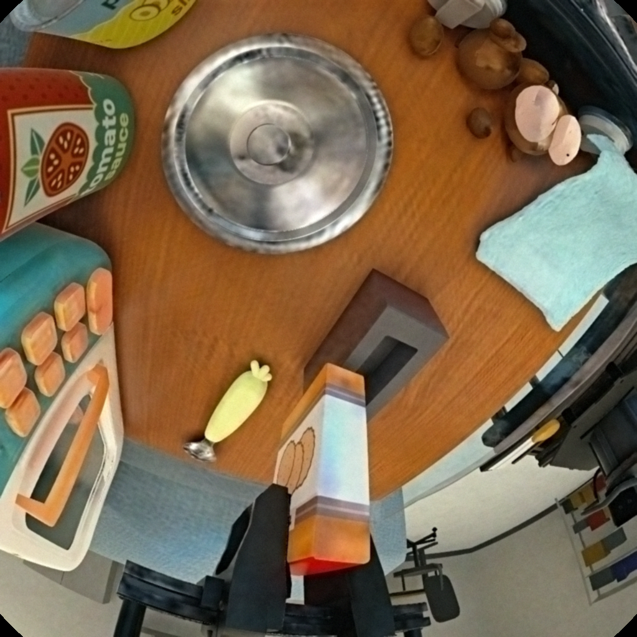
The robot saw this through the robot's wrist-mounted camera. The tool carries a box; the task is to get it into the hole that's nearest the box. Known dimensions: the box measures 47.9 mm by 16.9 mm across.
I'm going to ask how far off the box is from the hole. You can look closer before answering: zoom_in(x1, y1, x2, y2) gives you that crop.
zoom_in(170, 247, 560, 637)
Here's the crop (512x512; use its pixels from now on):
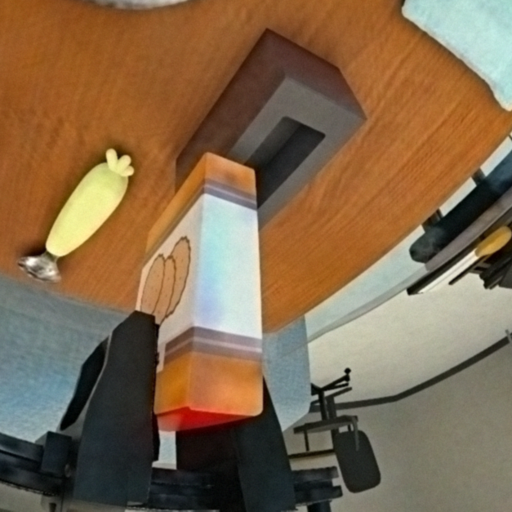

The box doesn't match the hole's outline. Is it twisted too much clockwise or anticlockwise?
anticlockwise

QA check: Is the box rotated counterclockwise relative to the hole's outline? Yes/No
Yes

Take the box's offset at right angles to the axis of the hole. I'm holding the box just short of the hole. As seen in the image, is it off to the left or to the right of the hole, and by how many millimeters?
To the left, 24.4 mm

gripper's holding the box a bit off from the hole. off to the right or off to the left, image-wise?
to the left

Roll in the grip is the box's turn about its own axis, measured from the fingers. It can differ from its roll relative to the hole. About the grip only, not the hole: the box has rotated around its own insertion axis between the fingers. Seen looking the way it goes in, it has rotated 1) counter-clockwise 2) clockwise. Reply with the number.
1

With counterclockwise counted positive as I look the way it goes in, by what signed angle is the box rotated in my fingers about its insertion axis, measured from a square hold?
3°

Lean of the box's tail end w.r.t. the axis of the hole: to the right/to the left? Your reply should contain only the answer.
Left

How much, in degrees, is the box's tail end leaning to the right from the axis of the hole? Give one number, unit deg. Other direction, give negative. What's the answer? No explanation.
-4
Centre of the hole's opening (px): x=264, y=173
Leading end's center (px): x=197, y=203
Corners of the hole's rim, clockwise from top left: x=284, y=114, x=327, y=134, x=248, y=218, x=208, y=205
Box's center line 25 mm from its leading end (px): x=191, y=266
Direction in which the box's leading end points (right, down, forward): [0.07, -0.56, 0.82]

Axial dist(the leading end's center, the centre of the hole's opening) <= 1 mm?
No
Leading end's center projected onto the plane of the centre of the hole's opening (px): x=196, y=176
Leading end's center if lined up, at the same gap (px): x=269, y=199
